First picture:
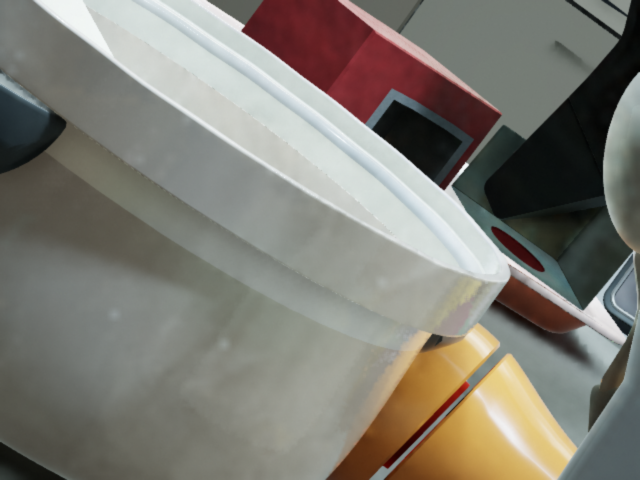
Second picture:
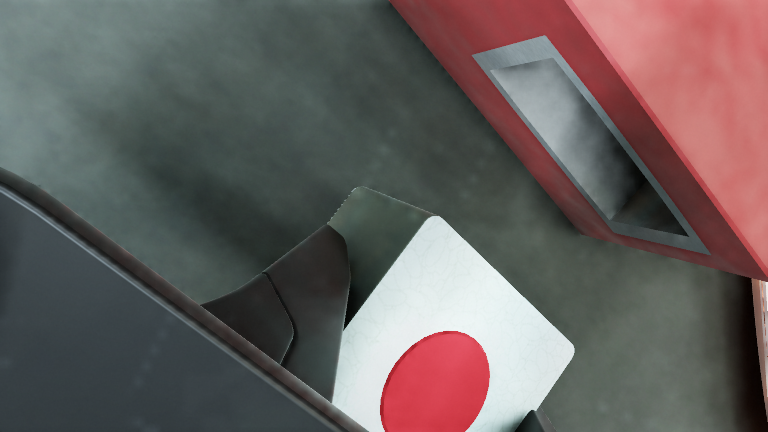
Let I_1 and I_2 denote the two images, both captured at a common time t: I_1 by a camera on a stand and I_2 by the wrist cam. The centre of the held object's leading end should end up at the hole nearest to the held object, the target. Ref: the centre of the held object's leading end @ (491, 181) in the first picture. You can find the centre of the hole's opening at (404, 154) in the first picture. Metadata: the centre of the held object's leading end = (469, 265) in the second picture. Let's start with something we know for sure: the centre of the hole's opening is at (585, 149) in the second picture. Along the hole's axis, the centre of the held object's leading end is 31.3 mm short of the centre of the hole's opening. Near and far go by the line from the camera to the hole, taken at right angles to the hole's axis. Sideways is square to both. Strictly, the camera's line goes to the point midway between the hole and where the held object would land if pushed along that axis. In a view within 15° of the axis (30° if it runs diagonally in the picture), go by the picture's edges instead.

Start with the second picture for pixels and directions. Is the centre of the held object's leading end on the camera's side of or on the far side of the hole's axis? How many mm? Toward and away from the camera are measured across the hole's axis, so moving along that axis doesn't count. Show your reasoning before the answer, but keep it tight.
The second picture: leading end at (469, 265), hole at (585, 149)
The first picture: leading end at (491, 181), hole at (404, 154)
Let g be the gap along the axis, d the offset away from the second picture's camera, and s the offset to the right in the second picture
s ≈ -0.3 mm
In the second picture it looks 24.8 mm out along the axis: 0.93 g + 0.38 d = 24.8
In the first picture it looks -9.5 mm across the axis (down is positive): 0.87 d - 0.5 s = -9.5
Solving: g = 31.2 mm, d = -11.1 mm
Answer: camera's side, 11.1 mm

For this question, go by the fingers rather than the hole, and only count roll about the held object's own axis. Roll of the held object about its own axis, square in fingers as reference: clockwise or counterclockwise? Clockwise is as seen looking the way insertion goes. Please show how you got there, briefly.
Across its leading end, its midline runs from (393, 194) to (533, 325)
Square in the fingers, that would run from (380, 190) to (549, 333)
So it's rolled about 14° clockwise
Answer: clockwise

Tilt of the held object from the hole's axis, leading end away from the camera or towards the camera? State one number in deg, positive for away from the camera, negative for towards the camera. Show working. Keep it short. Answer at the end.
If it were straight, the held object would be seen about 81° from end-on
It's seen about 81° from end-on
Its tail end leans 81 - 81 = 0°
Answer: 0

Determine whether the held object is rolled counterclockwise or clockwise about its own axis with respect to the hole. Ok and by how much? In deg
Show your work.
Across its leading end, its midline runs from (393, 194) to (533, 325)
Matched to the hole, that would run from (380, 190) to (549, 333)
So it's rolled about 14° clockwise
Answer: clockwise, 14°

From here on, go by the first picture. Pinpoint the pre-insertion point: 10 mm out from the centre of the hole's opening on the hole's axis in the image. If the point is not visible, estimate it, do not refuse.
(427, 173)

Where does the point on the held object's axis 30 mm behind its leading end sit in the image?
(576, 241)

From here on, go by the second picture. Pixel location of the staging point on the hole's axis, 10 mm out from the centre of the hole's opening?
(547, 188)

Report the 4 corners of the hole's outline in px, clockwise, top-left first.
(488, 70), (554, 57), (691, 237), (608, 220)

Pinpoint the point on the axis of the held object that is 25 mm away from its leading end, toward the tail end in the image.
(373, 397)

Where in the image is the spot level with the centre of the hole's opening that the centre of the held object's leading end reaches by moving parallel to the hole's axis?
(602, 129)

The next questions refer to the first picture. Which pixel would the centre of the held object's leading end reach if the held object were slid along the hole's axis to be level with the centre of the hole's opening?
(417, 120)
